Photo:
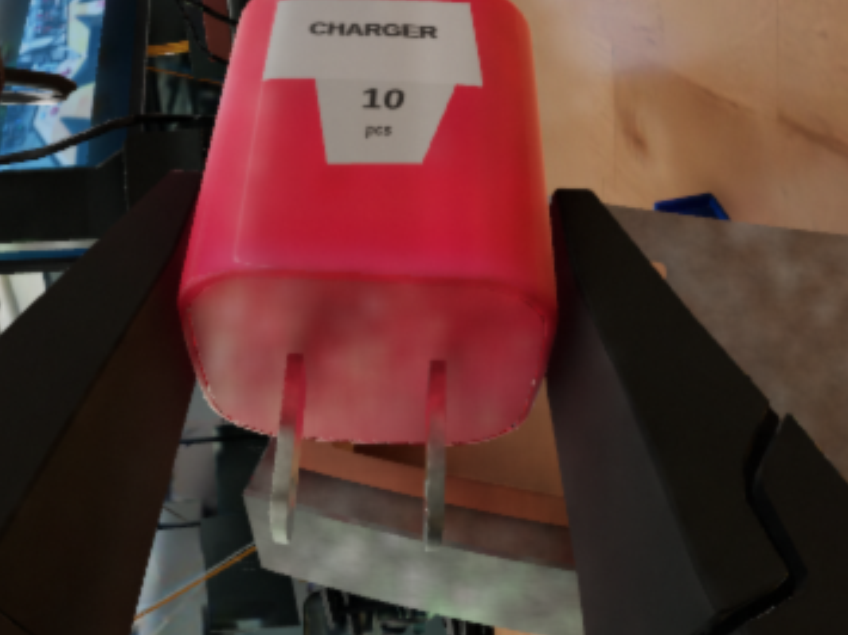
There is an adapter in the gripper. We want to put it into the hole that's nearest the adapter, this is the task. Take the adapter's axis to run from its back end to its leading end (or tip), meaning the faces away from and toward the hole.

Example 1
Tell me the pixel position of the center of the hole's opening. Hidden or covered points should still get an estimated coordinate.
(499, 359)
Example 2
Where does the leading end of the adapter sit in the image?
(376, 299)
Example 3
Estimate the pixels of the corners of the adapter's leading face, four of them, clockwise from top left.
(288, 173), (479, 179), (485, 449), (252, 438)
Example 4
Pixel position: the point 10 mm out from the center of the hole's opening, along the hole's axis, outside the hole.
(504, 309)
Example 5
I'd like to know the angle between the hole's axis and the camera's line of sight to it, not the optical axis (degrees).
40
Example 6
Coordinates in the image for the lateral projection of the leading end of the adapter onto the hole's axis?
(507, 272)
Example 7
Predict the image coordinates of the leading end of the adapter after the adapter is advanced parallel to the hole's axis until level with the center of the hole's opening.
(380, 386)
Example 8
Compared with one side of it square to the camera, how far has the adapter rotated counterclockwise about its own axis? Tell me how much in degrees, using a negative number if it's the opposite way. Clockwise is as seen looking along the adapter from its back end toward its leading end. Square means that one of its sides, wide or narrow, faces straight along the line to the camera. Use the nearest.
-3
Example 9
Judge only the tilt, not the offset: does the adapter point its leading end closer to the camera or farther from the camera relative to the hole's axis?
Farther
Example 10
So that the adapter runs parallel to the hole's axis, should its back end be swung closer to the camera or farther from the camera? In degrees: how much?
10° farther
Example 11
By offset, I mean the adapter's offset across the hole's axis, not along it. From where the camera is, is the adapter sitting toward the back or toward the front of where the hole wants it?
front
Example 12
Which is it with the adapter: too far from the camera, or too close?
Too close to the camera, 5.0 mm.
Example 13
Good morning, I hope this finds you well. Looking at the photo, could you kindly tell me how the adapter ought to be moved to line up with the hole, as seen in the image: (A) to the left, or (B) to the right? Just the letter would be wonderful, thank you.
B
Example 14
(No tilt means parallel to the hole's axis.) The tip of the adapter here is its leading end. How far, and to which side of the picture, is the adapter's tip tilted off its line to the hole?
2° to the left
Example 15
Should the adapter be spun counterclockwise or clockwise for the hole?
Clockwise
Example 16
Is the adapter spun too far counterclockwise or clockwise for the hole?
Counterclockwise
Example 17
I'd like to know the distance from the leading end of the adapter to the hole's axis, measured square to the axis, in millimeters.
16.2
